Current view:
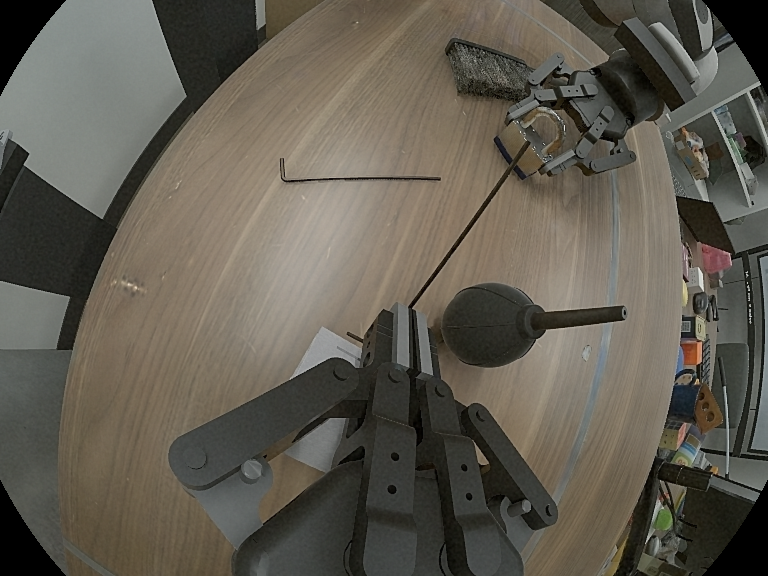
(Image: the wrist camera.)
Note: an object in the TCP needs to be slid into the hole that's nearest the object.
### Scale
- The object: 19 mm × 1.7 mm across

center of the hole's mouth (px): [353, 356]
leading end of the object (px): [362, 342]
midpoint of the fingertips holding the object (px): [399, 331]
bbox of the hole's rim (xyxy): [336, 345, 370, 366]
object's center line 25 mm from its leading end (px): [385, 309]
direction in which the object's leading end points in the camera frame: [-0.47, 0.71, 0.52]
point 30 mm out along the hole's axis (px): [384, 311]
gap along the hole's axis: 8.0 mm
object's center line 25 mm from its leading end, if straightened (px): [388, 304]

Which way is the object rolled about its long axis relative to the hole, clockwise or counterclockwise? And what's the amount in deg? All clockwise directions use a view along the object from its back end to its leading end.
2° counterclockwise

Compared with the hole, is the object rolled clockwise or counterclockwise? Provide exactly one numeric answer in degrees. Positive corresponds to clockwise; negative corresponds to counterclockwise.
-2

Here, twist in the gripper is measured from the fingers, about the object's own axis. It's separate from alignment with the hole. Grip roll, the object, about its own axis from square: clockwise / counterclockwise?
clockwise

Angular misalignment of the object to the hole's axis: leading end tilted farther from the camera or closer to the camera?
farther

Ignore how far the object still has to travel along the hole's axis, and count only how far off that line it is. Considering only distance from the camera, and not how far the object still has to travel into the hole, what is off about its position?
It is too far from the camera

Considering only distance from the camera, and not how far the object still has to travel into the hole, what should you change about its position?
Move it closer to the camera
